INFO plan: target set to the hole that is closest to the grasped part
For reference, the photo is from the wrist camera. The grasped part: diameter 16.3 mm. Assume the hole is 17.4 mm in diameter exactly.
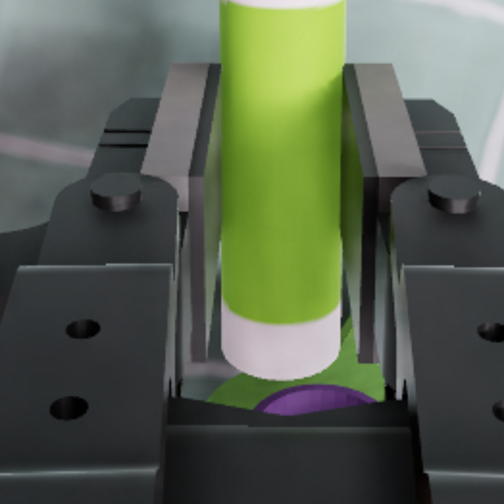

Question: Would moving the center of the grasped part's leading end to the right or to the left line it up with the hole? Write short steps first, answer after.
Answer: Leading end at (280, 350), hole at (321, 428)
Gap along the axis ≈ 7.3 mm
Pushed straight in, it lands at (280, 396)
Its miss has a component of 41.7 px to the left
Scale that way ≈ 7.3 px/mm
Offset = 41.7 / 7.3 = 5.7 mm
=> Right
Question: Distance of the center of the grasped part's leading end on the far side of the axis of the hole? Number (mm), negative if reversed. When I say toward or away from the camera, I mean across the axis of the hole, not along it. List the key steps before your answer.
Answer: Leading end at (280, 350), hole at (321, 428)
Gap along the axis ≈ 7.3 mm
Pushed straight in, it lands at (280, 396)
Its miss has a component of 30.8 px further from the camera
Scale that way ≈ 4.46 px/mm
Offset = 30.8 / 4.46 = 6.9 mm
=> 6.9
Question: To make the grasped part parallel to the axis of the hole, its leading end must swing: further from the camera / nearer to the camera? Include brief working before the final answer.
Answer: If it were straight, the grasped part would be seen about 58° from end-on
It's seen about 60° from end-on
Its tail end leans 60 - 58 = 2° further from the camera, so its leading end points nearer to the camera
=> Further
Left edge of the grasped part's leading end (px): (221, 348)
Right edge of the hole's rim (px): (387, 430)
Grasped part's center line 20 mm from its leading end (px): (281, 215)
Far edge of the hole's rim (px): (321, 389)
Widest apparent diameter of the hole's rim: 130 px
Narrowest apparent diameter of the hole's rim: 81 px
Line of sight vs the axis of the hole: 54°
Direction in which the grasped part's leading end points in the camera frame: [0.00, 0.97, 0.22]
